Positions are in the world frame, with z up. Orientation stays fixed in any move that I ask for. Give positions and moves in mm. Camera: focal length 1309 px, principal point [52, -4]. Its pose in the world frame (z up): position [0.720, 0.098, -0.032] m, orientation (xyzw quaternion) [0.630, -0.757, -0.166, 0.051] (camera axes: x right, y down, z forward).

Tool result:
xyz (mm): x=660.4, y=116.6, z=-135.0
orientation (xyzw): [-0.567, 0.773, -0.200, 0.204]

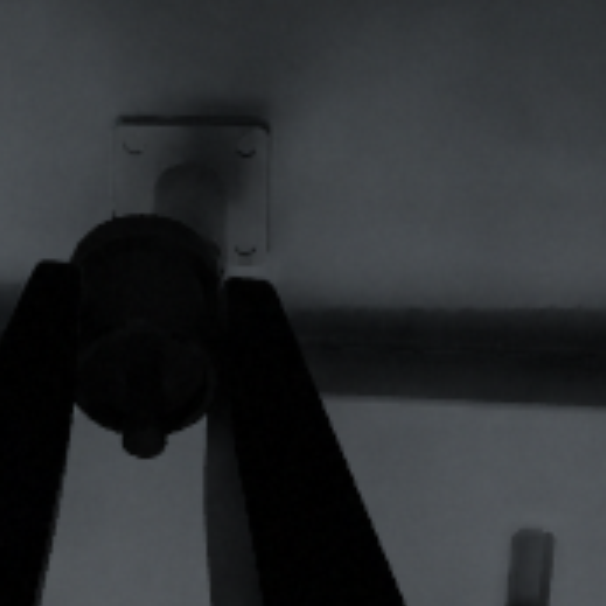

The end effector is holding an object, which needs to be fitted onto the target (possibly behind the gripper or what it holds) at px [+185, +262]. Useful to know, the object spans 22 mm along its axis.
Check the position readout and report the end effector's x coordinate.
660.4
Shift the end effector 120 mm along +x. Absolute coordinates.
x=780.4, y=116.6, z=-135.0
